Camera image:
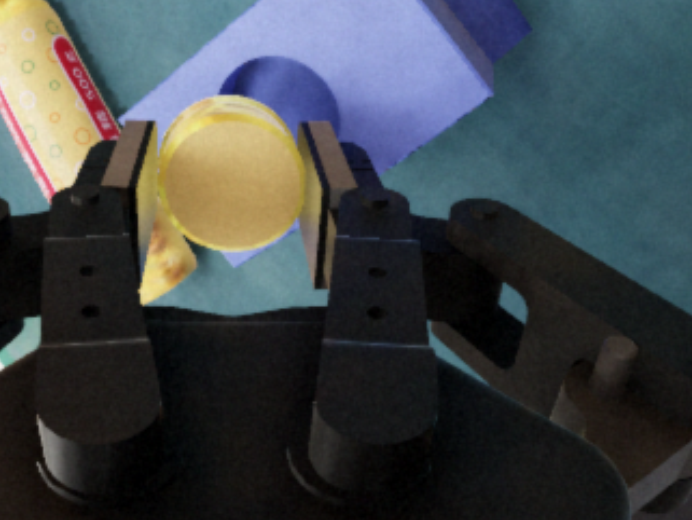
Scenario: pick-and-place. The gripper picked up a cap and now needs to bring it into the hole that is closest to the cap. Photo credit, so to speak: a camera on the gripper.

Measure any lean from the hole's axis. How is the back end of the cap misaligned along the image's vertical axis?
Tilted up
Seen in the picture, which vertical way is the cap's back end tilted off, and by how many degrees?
Up, 9°
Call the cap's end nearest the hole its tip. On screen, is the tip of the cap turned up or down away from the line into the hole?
down
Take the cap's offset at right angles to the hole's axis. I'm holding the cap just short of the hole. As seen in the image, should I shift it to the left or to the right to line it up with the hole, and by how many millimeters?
To the right, 4.6 mm
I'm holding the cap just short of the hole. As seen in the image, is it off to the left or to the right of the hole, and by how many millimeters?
To the left, 4.6 mm
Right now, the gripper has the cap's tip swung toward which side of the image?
Left
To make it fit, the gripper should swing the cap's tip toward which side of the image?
Right
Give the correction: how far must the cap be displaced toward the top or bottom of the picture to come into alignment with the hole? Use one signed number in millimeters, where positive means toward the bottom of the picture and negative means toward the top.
-4.1 mm
